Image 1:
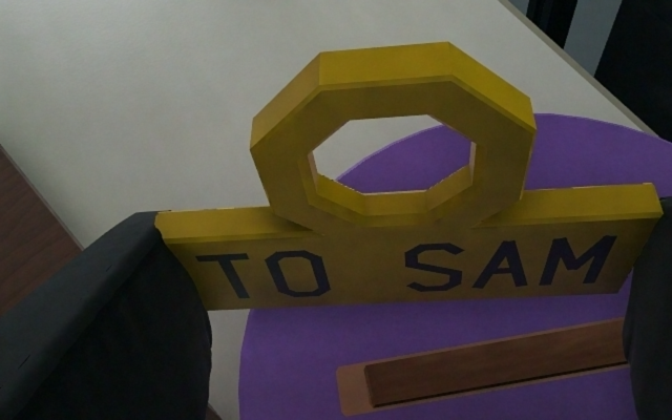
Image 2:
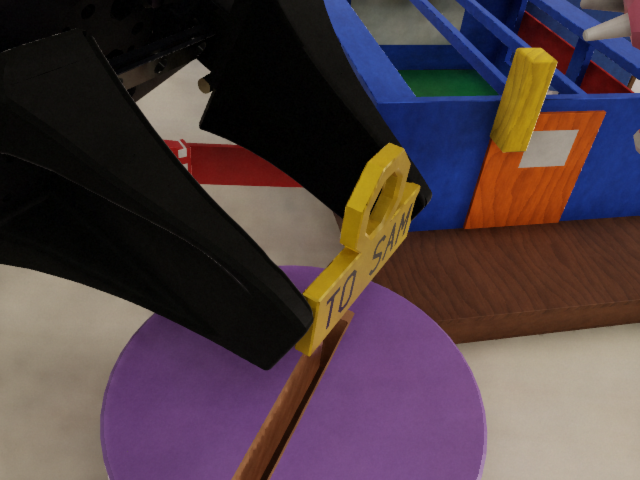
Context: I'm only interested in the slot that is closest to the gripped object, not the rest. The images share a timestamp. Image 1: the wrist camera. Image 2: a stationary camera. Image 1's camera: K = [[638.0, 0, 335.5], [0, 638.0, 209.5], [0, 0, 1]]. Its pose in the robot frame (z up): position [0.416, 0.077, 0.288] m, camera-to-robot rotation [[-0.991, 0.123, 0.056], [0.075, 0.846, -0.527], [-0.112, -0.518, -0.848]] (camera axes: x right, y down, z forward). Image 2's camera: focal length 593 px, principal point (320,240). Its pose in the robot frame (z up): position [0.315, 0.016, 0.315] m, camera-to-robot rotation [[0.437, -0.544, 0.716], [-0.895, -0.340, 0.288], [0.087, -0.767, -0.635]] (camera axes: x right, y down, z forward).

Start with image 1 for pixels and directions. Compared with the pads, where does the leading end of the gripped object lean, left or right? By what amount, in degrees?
0 degrees
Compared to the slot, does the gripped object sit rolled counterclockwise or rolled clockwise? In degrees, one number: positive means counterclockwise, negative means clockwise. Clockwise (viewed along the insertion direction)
-8
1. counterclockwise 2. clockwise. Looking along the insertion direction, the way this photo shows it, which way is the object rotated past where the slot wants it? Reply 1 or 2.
2
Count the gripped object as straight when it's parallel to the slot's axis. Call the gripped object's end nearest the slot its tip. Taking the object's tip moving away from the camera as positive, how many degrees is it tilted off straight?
-2°
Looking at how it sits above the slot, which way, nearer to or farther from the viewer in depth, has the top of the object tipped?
Away from the viewer
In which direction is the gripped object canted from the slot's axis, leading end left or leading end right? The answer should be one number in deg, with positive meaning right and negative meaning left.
1
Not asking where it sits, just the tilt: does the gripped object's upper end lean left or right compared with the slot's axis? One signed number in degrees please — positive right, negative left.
-1
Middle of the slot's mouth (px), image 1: (547,355)
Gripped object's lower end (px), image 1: (401,288)
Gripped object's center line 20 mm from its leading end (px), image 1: (394,195)
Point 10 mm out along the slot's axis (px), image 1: (560,330)
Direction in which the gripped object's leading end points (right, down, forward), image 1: [0.12, 0.55, 0.83]
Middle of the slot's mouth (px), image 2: (298,390)
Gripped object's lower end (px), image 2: (356,286)
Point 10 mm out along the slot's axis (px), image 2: (301,363)
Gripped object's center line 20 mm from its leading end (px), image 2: (371,221)
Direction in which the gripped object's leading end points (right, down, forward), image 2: [-0.12, 0.76, 0.64]
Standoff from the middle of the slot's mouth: 20 mm
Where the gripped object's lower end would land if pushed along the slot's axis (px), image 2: (347,341)
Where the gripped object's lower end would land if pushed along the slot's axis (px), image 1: (404,344)
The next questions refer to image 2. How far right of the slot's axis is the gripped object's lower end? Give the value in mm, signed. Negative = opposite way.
10
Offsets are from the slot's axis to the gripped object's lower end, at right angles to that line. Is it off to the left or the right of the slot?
right
